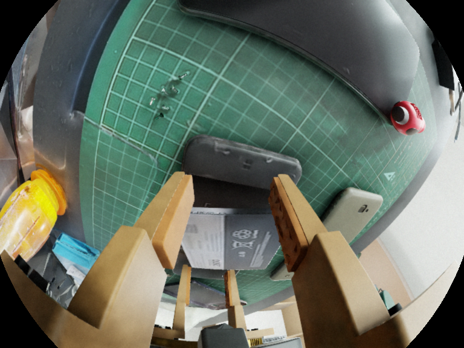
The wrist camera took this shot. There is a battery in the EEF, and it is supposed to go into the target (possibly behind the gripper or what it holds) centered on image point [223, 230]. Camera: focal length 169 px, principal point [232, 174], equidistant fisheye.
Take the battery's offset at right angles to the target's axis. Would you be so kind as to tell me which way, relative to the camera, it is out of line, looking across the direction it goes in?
Toward the camera

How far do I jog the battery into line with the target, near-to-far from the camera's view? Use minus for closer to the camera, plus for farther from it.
+4.0 mm

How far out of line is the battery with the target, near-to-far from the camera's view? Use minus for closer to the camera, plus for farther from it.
-4.0 mm

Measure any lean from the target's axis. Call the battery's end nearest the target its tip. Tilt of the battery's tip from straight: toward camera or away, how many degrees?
Toward, 7.2°

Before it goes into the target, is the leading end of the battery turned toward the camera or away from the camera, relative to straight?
toward

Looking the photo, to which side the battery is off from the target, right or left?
Right

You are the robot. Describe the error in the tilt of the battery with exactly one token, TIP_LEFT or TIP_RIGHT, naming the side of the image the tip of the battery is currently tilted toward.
TIP_RIGHT

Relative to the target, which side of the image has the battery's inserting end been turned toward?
Right

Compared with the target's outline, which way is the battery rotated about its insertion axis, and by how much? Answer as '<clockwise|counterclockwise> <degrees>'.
counterclockwise 14.2

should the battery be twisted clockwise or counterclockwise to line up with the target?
clockwise

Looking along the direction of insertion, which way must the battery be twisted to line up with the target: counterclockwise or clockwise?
clockwise
